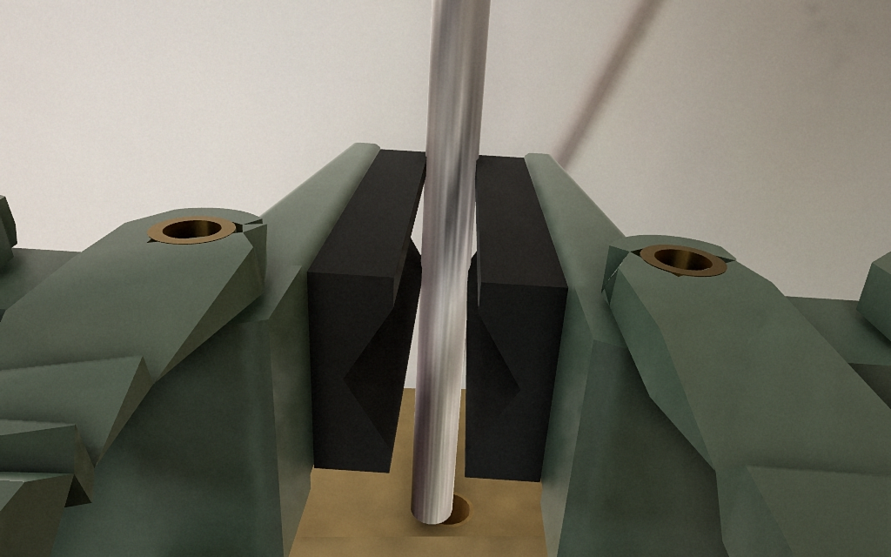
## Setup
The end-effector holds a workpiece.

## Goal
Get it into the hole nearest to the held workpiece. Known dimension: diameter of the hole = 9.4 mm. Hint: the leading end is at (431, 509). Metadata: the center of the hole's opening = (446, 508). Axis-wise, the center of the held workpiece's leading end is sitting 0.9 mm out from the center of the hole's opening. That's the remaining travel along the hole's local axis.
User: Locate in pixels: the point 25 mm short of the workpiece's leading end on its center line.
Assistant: (437, 404)
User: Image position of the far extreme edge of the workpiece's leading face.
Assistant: (432, 495)
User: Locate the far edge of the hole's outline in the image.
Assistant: (447, 493)
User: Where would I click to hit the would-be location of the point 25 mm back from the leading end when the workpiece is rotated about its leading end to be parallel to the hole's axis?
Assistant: (437, 399)
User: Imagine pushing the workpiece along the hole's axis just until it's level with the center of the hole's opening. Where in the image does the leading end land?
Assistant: (431, 513)
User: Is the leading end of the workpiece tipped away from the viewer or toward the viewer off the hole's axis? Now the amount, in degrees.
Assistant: 5° away
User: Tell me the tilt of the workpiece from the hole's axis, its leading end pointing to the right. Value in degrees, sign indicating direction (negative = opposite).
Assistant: 0
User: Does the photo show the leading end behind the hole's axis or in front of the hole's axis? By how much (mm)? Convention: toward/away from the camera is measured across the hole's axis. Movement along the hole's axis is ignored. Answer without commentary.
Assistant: 1.8 mm in front
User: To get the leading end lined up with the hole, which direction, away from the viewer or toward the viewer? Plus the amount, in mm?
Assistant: 1.8 mm away
